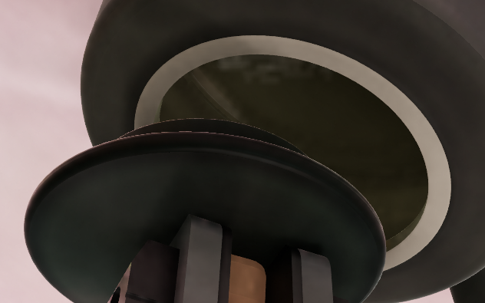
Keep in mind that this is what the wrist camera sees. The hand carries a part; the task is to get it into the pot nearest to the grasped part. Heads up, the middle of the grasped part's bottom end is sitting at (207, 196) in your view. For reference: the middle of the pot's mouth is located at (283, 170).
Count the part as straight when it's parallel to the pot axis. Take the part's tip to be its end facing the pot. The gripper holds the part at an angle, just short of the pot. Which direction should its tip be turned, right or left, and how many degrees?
Right, 15.7 degrees

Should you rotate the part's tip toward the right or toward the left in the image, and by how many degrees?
Toward the right, 15.7°

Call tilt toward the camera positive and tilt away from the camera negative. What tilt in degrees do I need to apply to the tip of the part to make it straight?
-3.1°

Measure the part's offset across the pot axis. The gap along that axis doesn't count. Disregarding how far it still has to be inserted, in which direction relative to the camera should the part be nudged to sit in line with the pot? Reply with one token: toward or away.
toward

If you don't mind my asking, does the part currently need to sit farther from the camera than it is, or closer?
closer

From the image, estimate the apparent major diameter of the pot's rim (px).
287 px

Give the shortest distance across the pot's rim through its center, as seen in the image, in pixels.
197 px

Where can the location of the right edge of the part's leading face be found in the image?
(322, 219)

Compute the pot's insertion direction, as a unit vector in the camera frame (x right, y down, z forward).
[0.34, -0.67, 0.66]

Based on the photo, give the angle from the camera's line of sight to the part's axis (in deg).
53.6 degrees

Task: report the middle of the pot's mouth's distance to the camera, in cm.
16.5 cm

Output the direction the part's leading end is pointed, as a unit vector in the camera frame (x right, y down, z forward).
[0.09, -0.79, 0.61]

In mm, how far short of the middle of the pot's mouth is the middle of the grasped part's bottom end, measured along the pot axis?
10 mm

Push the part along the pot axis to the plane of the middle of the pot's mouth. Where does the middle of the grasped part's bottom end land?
(225, 159)
